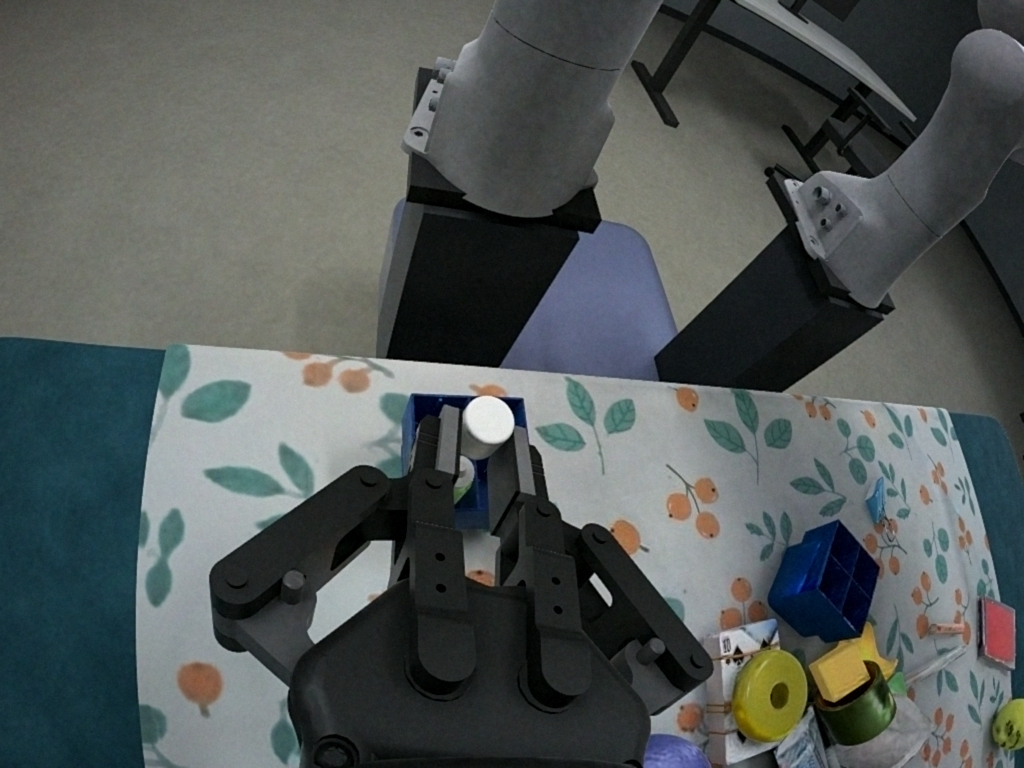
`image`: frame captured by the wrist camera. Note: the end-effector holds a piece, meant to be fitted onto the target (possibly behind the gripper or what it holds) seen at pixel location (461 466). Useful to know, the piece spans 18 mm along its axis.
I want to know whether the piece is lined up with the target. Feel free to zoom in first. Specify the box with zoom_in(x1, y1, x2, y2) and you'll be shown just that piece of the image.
zoom_in(420, 400, 530, 510)
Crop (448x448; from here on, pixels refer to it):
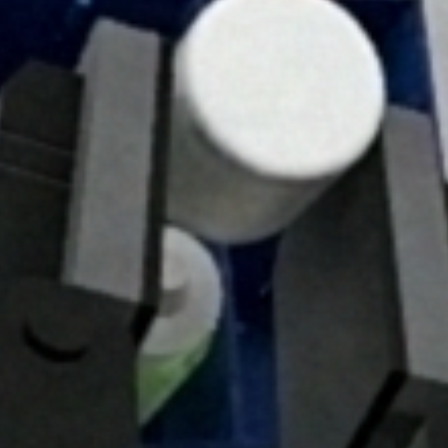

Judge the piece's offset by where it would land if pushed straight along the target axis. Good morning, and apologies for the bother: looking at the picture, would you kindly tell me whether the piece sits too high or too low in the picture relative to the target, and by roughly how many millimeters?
Too low, by 1 mm

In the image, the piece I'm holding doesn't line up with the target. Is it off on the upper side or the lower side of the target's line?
lower

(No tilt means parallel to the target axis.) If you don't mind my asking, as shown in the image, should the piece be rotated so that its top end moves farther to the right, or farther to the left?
Its top end should move 2° farther to the left.

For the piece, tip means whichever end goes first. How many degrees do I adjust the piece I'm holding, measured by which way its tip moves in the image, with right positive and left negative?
2°

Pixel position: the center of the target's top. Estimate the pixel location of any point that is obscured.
(168, 269)

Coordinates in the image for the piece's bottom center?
(222, 150)

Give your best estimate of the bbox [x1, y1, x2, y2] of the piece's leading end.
[128, 59, 315, 243]

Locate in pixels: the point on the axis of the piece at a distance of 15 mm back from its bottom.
(275, 90)

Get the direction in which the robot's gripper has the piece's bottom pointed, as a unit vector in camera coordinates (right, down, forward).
[-0.36, 0.42, 0.83]

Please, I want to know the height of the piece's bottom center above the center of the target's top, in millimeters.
36 mm

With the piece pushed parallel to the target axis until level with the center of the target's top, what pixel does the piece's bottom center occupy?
(133, 277)
